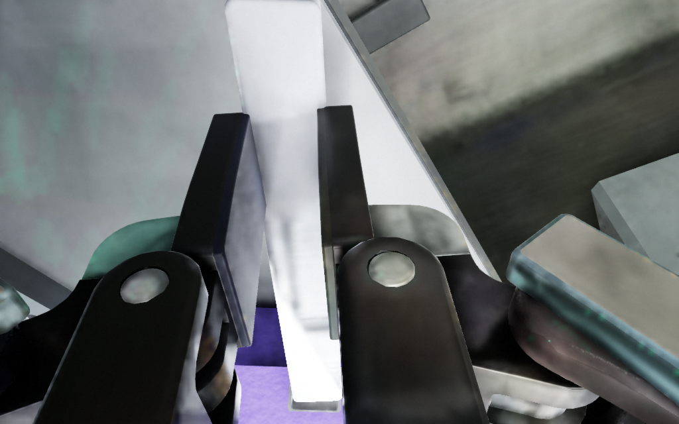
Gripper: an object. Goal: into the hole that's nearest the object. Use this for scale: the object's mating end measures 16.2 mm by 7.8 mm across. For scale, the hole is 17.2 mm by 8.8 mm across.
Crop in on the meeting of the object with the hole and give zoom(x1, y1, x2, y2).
zoom(230, 254, 400, 424)
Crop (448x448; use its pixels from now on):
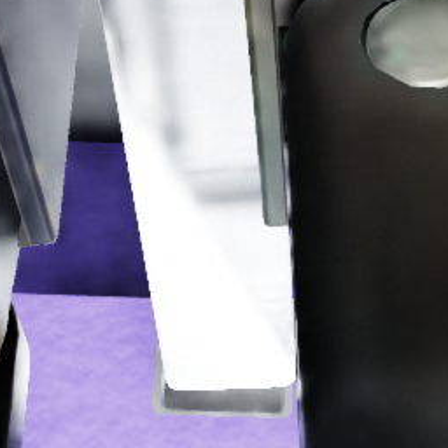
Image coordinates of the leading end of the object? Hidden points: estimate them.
(233, 364)
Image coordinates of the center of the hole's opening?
(223, 378)
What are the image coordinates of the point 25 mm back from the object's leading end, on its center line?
(221, 249)
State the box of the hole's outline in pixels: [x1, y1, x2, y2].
[159, 343, 285, 413]
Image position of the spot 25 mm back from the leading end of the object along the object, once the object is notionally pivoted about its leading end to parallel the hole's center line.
(237, 311)
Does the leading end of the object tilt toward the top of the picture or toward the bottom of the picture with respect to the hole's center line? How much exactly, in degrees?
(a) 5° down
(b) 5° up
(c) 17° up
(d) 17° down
d
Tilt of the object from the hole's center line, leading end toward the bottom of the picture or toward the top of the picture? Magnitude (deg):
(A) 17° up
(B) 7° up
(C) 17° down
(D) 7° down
C
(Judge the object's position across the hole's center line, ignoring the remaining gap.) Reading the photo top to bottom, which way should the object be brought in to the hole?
Toward the top
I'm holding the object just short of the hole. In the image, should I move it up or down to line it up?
up
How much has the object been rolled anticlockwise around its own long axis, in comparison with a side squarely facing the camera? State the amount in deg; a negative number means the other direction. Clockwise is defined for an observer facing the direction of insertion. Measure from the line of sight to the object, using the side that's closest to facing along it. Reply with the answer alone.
-4
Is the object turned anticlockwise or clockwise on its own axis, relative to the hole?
anticlockwise
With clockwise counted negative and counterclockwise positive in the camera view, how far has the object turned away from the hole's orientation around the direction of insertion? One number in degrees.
+5°
